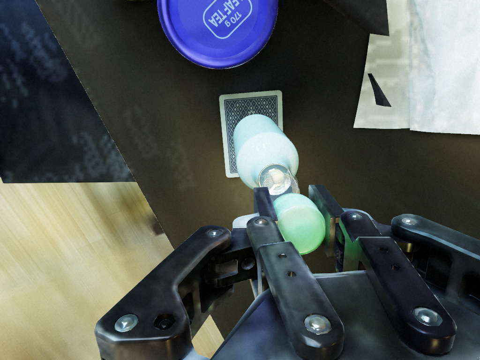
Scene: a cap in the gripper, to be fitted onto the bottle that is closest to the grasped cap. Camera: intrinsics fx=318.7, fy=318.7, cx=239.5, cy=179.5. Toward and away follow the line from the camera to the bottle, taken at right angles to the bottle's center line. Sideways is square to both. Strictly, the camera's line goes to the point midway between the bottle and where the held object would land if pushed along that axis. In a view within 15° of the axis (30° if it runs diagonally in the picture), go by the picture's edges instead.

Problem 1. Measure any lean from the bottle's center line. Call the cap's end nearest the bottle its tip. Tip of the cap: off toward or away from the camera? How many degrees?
Away, 9.4°

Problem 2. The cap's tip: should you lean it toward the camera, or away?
toward

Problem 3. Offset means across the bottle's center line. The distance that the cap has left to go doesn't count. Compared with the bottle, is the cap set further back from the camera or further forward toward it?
Further back

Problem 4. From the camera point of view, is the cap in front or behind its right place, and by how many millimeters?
Behind, 2 mm

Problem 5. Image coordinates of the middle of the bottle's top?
(283, 198)

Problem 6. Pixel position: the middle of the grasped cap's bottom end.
(291, 217)

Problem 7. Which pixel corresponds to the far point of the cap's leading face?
(301, 238)

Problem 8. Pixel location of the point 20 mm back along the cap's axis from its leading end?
(299, 230)

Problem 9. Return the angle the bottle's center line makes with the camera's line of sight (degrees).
26.0°

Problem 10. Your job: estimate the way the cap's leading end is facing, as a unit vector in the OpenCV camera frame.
[-0.02, -0.19, 0.98]

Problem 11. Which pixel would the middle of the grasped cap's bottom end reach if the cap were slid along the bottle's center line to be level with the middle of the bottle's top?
(284, 201)
